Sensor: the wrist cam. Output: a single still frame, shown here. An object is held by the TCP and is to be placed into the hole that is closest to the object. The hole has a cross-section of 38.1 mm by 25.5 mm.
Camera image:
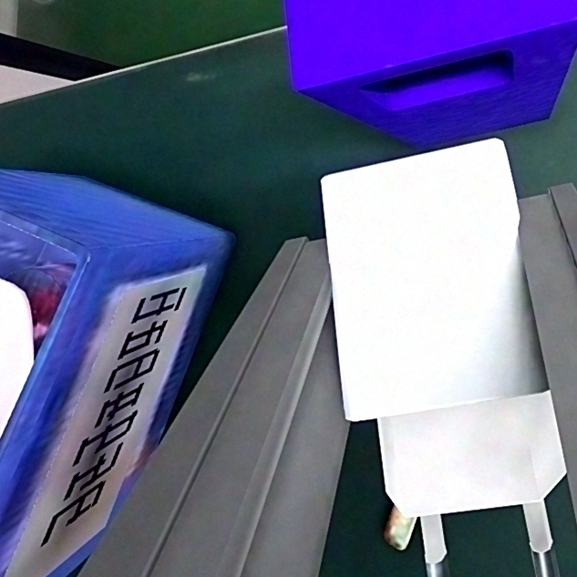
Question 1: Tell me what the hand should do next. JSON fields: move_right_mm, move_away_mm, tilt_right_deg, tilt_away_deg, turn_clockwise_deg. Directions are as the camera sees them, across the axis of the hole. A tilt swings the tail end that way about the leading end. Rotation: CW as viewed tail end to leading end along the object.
{"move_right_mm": 8.3, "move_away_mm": 8.7, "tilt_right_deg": 0, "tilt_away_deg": 0, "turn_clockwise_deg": 0}

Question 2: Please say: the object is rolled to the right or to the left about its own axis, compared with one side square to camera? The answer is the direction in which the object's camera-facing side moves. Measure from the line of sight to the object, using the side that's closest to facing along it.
Left
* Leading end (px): [422, 162]
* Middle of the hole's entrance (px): [442, 84]
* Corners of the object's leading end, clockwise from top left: [314, 176], [501, 135], [505, 151], [366, 181]
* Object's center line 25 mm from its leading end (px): [442, 279]
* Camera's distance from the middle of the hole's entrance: 9.6 cm
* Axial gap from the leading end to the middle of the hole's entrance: 20 mm
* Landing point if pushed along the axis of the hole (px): [407, 78]
